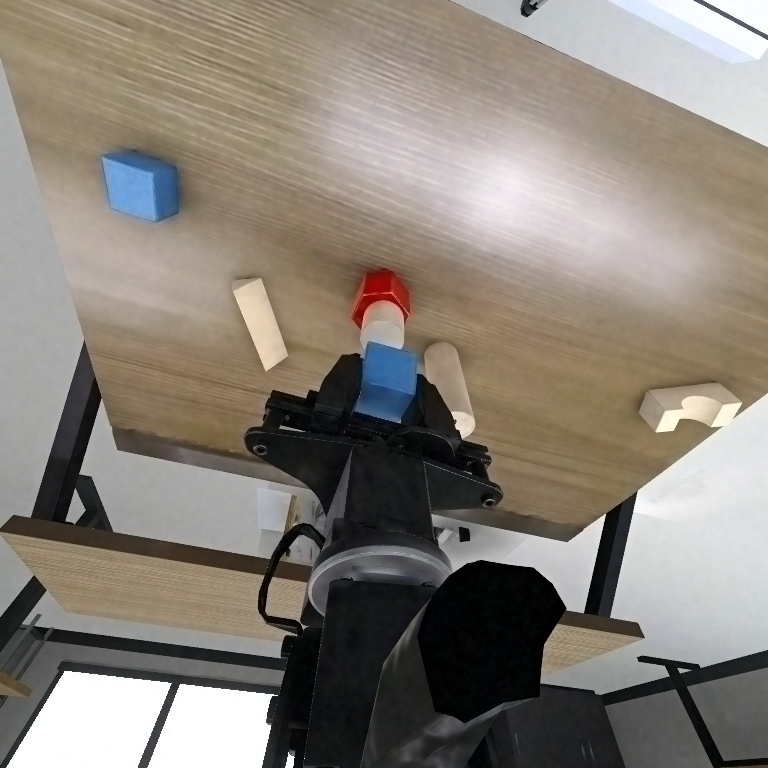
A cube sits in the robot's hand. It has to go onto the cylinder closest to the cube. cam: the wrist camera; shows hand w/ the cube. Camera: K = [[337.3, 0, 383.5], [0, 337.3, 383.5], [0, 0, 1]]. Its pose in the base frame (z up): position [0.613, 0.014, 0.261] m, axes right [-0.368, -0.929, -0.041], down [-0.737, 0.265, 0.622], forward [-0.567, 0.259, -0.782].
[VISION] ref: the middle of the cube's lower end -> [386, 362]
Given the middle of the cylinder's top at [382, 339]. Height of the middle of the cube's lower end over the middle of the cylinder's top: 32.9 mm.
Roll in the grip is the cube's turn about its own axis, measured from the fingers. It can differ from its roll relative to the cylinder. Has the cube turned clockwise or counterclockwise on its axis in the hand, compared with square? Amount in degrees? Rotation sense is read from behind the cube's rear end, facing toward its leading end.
1° counterclockwise

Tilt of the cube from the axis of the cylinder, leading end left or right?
Right

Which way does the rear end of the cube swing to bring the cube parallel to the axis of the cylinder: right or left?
Right

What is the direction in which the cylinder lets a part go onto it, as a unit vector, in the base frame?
[0.00, 0.00, -1.00]

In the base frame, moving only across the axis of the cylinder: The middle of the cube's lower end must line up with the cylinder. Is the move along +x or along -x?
-x

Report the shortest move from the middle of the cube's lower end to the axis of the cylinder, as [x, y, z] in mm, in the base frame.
[-3.0, 5.5, 0.0]

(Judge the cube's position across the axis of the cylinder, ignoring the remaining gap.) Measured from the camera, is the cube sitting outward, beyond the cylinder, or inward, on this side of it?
Inward

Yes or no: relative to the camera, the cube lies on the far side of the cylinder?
No

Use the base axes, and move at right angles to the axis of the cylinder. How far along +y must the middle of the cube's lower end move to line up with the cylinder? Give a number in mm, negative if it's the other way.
+5.5

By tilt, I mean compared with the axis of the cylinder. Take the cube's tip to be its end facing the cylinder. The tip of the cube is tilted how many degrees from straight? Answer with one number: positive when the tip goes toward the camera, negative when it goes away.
+13°

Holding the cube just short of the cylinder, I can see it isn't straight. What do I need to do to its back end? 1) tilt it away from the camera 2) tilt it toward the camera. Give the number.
2

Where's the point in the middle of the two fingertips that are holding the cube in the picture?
[382, 381]

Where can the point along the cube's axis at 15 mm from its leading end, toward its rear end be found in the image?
[383, 383]

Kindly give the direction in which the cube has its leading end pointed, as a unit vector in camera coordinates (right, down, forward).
[0.11, -0.78, 0.62]

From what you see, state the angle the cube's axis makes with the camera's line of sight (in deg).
48

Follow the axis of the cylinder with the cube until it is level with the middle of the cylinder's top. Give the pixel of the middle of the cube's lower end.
[388, 333]

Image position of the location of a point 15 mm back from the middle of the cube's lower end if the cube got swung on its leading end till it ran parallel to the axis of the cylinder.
[385, 378]
